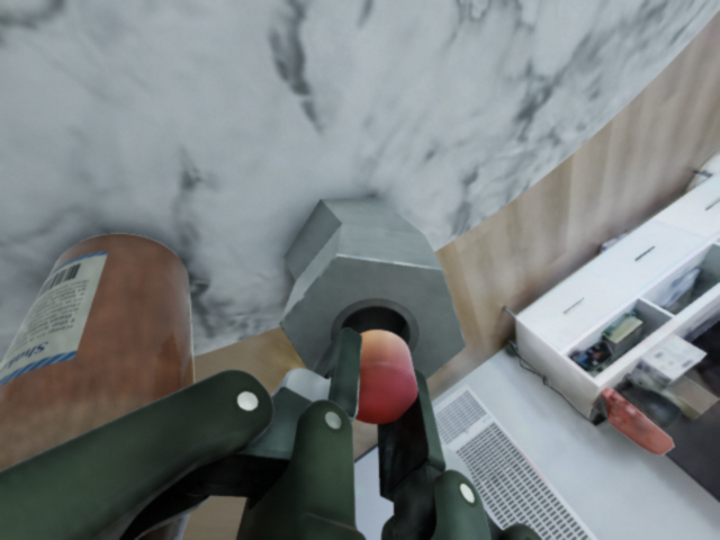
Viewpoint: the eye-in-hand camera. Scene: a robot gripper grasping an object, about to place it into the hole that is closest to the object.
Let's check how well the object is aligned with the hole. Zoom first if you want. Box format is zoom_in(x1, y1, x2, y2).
zoom_in(310, 280, 450, 420)
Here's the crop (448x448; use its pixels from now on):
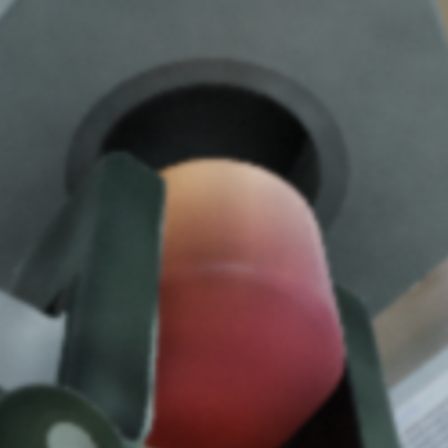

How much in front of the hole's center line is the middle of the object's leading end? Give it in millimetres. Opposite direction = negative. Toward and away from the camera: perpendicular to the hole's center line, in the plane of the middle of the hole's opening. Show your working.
Leading end at [211, 252], hole at [206, 179]
Gap along the axis ≈ 12.3 mm
Pushed straight in, it lands at [206, 184]
Its miss has a component of 4.5 px away from the viewer
Scale that way ≈ 6.38 px/mm
Offset = 4.5 / 6.38 = 0.7 mm
So: -0.7

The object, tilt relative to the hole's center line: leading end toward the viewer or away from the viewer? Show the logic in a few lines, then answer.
Leading end at [211, 252]
10 mm back along its center line: [214, 310]
If it were straight, that would be at [215, 317]
The difference has a component of 6.5 px toward the viewer
At about 7.04 px/mm, that's 6.5 / 7.04 = 0.9 mm
Its tail end leans asin(0.9 / 10) = 5° that way, so its leading end points away from the viewer
So: away
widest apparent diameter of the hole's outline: 228 px
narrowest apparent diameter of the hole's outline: 182 px
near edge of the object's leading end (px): [205, 157]
